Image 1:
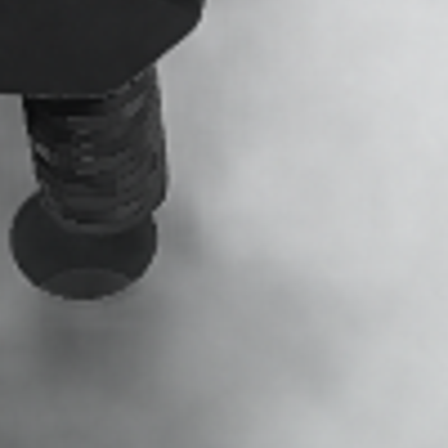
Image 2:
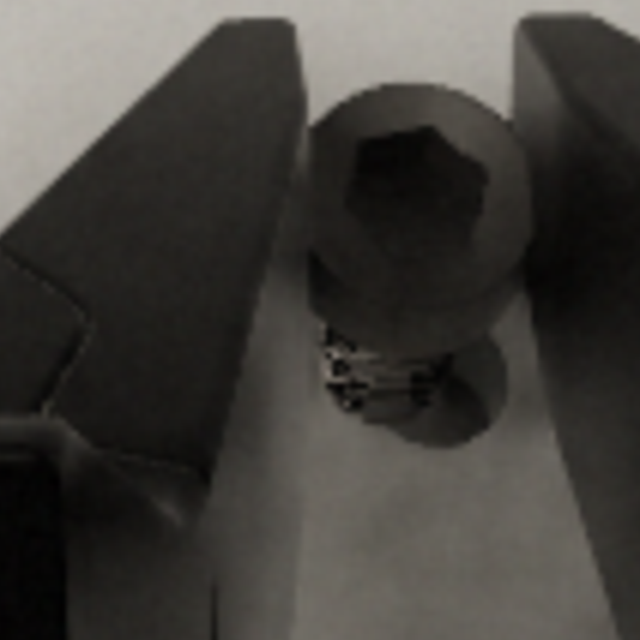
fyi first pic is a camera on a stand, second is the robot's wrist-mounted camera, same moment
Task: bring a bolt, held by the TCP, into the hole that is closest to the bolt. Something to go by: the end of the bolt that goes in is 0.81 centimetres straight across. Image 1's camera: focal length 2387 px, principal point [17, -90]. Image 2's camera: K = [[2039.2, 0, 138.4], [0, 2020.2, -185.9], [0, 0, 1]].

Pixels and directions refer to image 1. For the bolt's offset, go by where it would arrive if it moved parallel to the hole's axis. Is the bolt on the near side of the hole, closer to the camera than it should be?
No
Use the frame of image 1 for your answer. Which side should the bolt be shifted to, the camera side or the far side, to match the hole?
The camera side, 3.1 mm.
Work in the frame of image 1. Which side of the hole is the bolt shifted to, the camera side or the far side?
The far side, 3.1 mm.
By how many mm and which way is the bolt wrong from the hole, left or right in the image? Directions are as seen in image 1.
1.4 mm right
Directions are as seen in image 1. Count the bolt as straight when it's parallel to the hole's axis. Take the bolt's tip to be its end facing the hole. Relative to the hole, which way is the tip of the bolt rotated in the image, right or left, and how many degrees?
Right, 3.3 degrees
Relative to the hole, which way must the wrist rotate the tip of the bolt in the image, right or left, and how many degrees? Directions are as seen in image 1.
Left, 3.3 degrees
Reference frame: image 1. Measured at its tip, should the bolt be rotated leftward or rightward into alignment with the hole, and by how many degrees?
Leftward, 3.3°
